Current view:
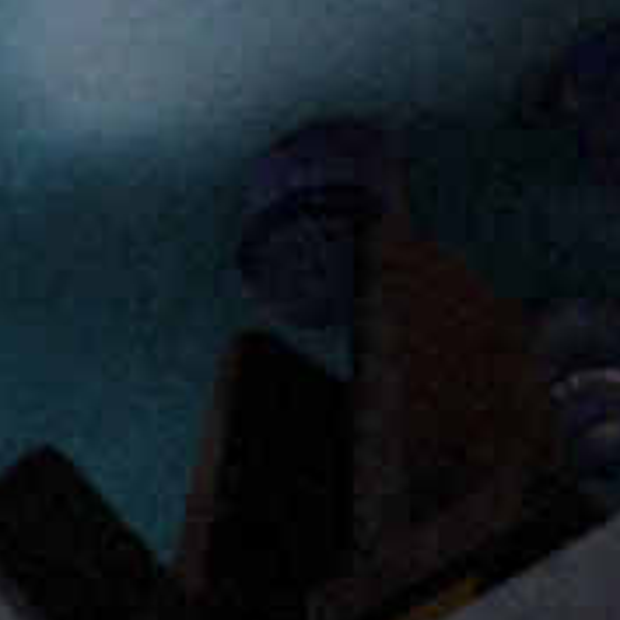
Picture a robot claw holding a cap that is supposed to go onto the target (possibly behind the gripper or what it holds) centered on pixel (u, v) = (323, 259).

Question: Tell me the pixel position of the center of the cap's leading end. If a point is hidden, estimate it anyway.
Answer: [322, 275]
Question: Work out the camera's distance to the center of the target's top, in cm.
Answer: 18.5 cm
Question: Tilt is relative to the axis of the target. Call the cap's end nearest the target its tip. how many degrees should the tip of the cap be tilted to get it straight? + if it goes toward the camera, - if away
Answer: -6°
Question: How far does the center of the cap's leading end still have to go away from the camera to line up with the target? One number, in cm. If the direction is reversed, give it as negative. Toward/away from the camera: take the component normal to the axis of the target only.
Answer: 0.04
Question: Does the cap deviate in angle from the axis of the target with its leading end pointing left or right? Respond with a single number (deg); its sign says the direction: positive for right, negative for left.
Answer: 0
